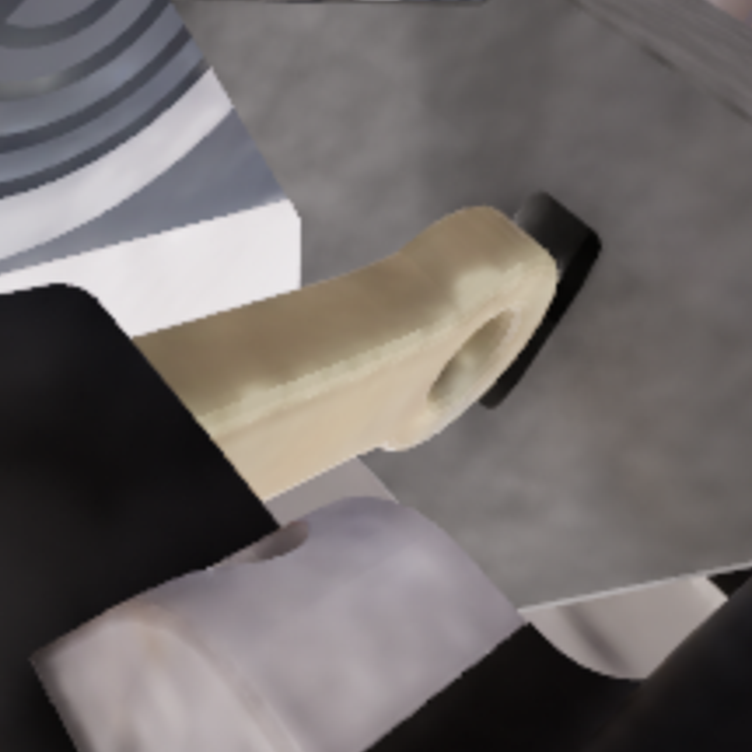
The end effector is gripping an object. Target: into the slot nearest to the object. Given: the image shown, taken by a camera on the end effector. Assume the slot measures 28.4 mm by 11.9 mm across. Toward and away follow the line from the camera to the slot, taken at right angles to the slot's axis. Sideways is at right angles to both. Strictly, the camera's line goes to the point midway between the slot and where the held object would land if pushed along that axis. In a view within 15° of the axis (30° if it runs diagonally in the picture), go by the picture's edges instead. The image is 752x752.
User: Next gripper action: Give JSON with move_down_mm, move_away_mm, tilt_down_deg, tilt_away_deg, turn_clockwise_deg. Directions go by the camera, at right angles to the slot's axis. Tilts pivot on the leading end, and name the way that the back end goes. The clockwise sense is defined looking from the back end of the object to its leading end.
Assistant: {"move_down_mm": 0.2, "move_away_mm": 2.3, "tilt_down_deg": 1, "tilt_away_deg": -1, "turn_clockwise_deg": -1}

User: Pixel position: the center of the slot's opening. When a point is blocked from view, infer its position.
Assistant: [514, 302]

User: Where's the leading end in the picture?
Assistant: [506, 303]

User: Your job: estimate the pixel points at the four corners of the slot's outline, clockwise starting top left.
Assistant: [534, 182], [611, 243], [495, 418], [429, 354]

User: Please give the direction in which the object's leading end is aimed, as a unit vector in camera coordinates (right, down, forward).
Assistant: [0.65, -0.05, 0.76]

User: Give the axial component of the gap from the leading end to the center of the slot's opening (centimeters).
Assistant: 0.5

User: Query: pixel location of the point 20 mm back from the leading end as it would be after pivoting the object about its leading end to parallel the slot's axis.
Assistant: [410, 340]

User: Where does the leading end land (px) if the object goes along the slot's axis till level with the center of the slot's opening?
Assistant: [528, 295]
